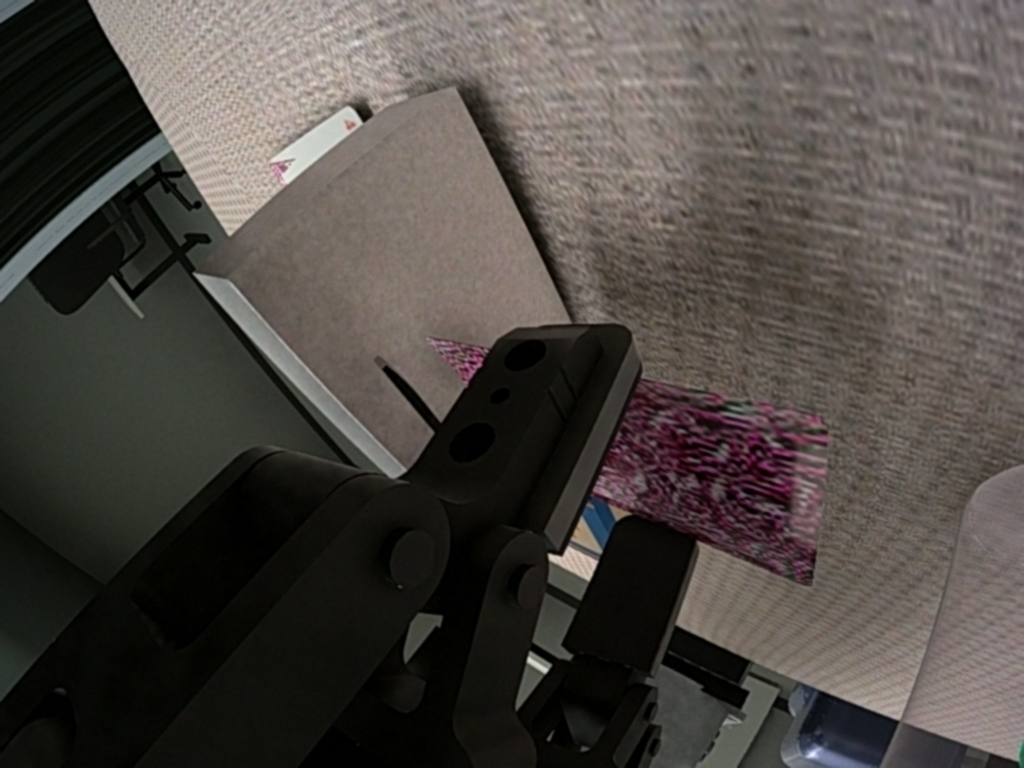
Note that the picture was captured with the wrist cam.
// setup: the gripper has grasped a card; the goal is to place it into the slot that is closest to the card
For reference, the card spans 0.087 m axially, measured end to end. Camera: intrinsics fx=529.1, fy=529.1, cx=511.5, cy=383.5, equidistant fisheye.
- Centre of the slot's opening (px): (443, 434)
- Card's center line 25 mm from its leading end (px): (554, 435)
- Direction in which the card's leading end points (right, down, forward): [-0.69, -0.20, 0.70]
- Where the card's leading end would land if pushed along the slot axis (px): (456, 400)

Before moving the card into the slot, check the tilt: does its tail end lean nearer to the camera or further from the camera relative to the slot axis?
Nearer

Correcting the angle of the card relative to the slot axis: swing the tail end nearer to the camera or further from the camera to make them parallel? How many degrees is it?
Further, 3.9°

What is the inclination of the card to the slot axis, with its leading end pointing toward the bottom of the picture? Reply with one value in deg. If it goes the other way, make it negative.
-0.1

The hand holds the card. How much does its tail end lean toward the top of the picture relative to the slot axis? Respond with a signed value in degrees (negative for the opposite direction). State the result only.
-0.1

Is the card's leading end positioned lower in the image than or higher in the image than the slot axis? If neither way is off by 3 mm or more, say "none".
Higher
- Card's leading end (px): (483, 410)
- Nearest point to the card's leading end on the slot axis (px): (470, 446)
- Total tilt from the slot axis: 3.9°
